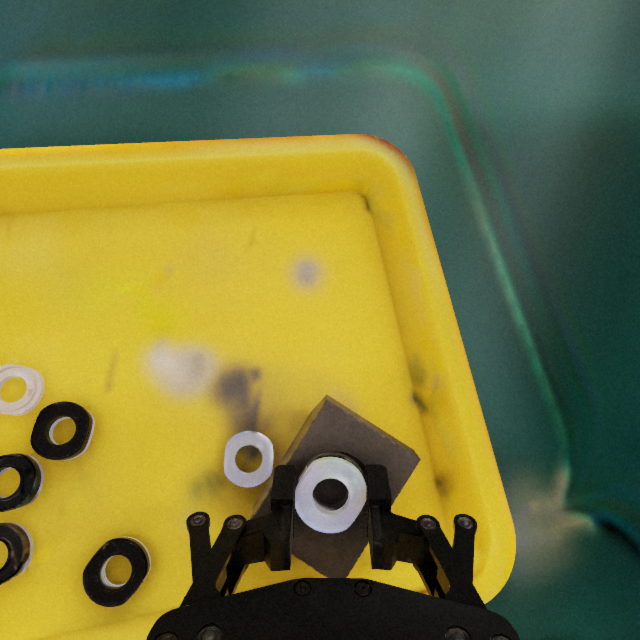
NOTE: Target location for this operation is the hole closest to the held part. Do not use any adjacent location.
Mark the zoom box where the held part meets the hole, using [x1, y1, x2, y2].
[260, 410, 410, 560]
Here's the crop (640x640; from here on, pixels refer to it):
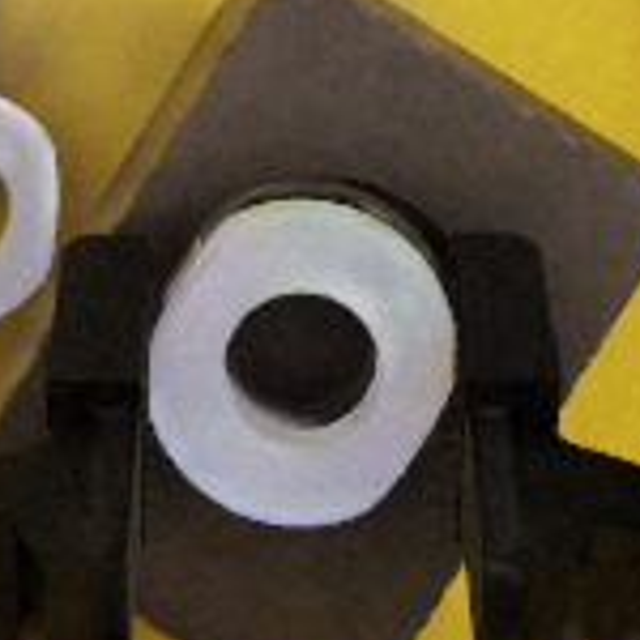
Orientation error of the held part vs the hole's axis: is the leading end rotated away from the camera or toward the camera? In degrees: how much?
Toward, 3°
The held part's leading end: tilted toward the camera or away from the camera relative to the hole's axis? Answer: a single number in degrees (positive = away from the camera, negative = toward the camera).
-3
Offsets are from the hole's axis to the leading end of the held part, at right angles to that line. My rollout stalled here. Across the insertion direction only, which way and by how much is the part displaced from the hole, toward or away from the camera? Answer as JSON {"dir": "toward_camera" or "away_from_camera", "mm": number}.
{"dir": "toward_camera", "mm": 4.0}
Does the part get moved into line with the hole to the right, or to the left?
right
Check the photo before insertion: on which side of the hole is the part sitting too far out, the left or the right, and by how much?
The left, 2.0 mm
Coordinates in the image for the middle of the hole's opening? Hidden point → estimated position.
(322, 339)
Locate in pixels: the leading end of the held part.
(299, 326)
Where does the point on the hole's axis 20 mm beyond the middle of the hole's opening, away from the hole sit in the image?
(326, 418)
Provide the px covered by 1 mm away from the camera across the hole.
10.7
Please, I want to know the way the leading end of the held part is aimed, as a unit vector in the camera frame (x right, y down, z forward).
[0.00, -0.03, 1.00]
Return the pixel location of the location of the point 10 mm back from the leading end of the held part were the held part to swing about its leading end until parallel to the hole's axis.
(300, 365)
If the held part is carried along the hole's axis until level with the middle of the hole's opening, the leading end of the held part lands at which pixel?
(298, 297)
